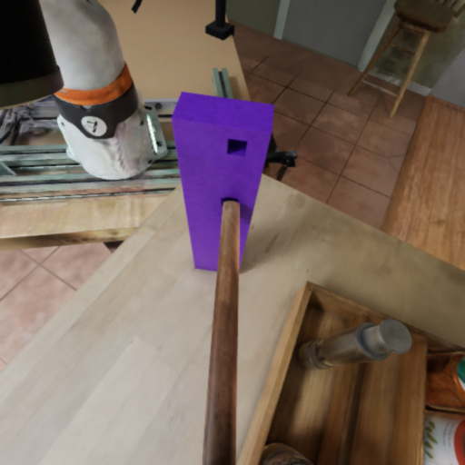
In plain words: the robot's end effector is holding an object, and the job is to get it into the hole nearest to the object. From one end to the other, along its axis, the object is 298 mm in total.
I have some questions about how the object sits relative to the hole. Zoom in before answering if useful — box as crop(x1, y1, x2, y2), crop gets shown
crop(170, 180, 270, 280)
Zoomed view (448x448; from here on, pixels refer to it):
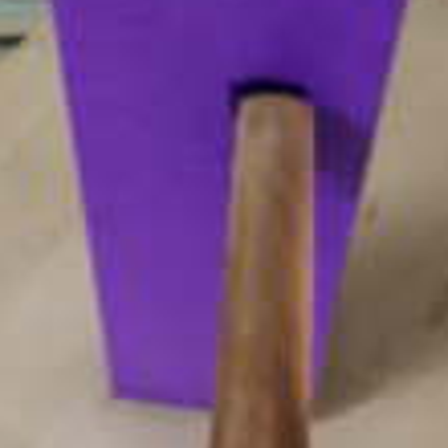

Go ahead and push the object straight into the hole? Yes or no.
No. Swing the object's rear end 5.4° to the left, pivoting on its leading end. Move the object 2.5 mm away from the viewer. Then slide it straight in.
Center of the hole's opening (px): (273, 109)
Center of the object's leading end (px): (274, 115)
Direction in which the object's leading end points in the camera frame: [0.04, -0.86, 0.51]
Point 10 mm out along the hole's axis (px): (266, 154)
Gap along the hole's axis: 3.1 mm
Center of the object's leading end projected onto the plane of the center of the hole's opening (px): (276, 101)
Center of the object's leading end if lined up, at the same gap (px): (271, 123)
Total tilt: 5.4°
